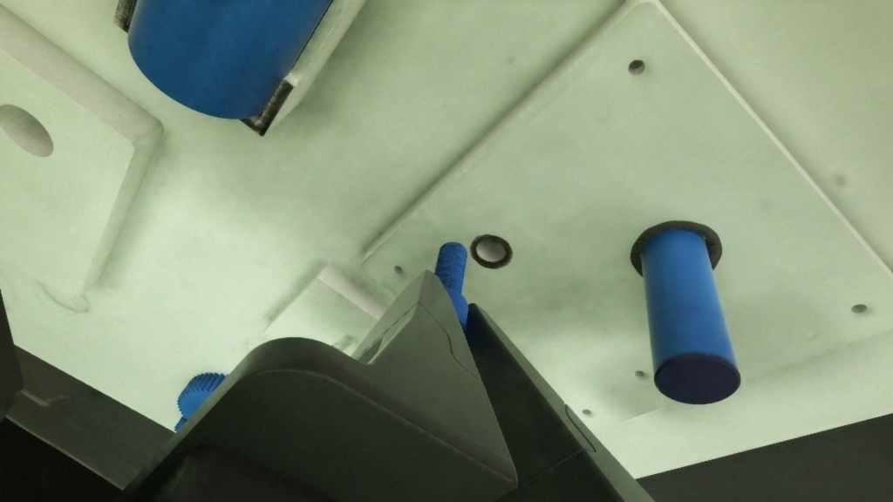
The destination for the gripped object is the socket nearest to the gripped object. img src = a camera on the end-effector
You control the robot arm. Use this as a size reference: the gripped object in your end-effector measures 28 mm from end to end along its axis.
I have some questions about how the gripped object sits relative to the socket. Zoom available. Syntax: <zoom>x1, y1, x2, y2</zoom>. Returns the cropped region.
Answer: <zoom>380, 170, 530, 320</zoom>
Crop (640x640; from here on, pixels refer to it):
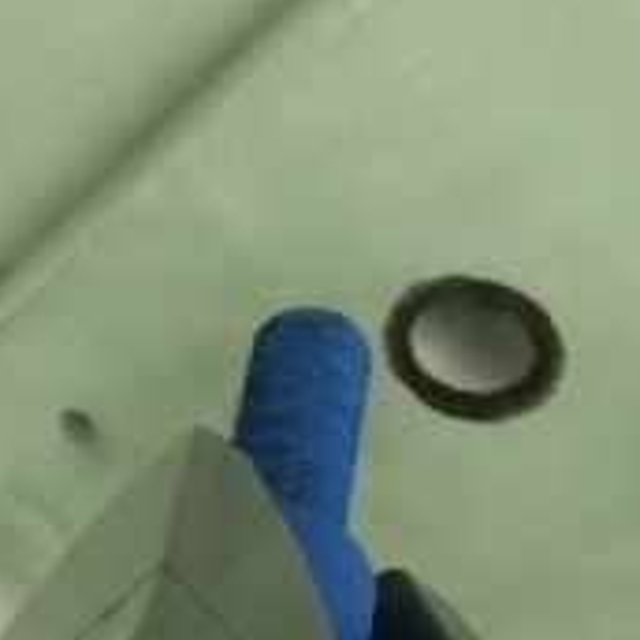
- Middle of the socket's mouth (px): (471, 350)
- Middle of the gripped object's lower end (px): (312, 353)
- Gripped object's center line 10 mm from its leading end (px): (292, 457)
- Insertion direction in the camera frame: [0.23, -0.63, 0.74]
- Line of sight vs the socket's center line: 41 degrees
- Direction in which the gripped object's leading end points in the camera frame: [0.13, -0.64, 0.76]
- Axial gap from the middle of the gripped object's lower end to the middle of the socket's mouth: 8 mm
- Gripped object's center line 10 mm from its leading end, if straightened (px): (277, 455)
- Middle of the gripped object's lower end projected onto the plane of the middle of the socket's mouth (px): (336, 281)
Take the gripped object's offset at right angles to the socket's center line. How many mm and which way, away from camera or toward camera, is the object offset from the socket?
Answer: 3 mm toward the camera.
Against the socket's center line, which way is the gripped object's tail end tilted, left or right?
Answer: Right
